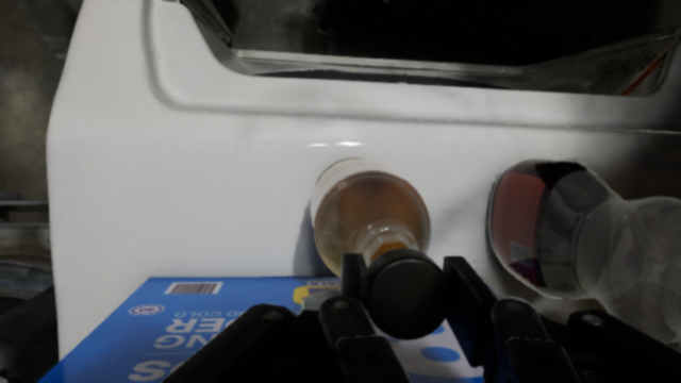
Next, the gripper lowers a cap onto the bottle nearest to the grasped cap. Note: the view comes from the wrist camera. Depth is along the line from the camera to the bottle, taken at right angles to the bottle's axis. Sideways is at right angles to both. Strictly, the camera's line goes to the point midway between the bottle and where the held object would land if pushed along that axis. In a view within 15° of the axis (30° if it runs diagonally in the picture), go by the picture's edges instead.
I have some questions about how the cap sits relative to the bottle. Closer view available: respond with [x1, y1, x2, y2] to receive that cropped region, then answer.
[310, 213, 480, 383]
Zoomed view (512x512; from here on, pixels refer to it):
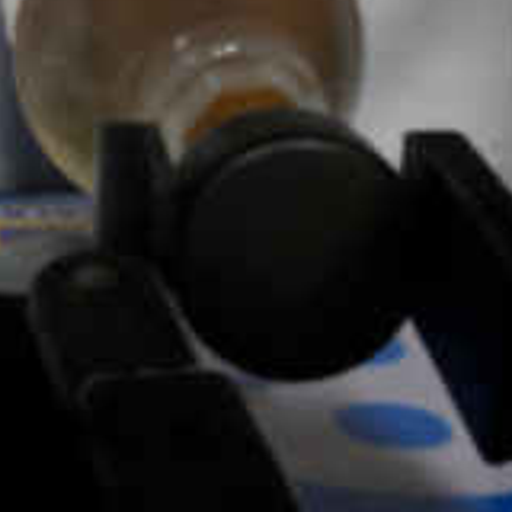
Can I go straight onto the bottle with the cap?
Not yet. Swing the cap's rear end 5° away from the camera, pivoting on its leading end. Move the cap 2 mm right and 3 mm away from the camera. Then guide it straight on.
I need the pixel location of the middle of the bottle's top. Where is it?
[254, 158]
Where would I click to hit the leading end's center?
[279, 227]
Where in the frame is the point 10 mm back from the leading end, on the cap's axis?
[294, 251]
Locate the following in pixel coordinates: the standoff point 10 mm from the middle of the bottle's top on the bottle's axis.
[267, 180]
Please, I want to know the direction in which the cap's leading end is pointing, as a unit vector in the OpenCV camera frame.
[-0.04, -0.07, 1.00]
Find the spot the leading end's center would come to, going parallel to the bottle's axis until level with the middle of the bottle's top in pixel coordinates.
[234, 147]
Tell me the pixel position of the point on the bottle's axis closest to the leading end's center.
[302, 240]
